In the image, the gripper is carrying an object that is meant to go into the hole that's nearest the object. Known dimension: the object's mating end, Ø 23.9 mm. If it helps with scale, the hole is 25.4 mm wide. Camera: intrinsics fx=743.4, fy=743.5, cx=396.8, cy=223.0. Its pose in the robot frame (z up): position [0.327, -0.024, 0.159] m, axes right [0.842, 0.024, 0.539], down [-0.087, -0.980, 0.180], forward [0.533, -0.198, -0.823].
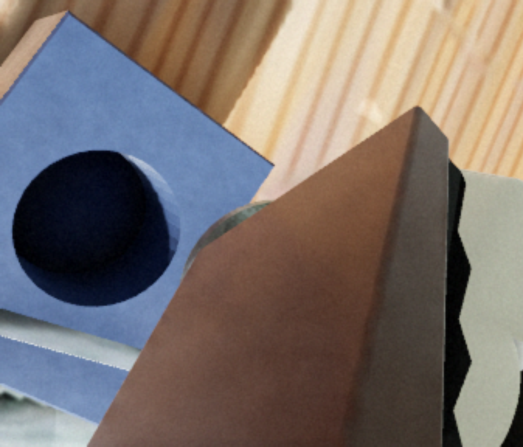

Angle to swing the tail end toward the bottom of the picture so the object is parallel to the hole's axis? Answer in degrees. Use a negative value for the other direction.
1
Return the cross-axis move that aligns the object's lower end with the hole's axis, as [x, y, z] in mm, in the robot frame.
[-13.9, 2.6, 0.0]
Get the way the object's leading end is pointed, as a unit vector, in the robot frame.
[0.05, -0.02, -1.00]
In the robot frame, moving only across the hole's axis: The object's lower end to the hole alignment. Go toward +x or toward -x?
-x
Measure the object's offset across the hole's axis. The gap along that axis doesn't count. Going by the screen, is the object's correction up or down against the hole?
The correction is up on the screen.
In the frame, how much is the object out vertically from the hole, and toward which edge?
3.0 mm, toward the bottom edge
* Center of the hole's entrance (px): (101, 229)
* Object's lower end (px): (271, 290)
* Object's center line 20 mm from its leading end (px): (336, 334)
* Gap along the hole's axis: 35.5 mm
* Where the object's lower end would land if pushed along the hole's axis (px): (188, 237)
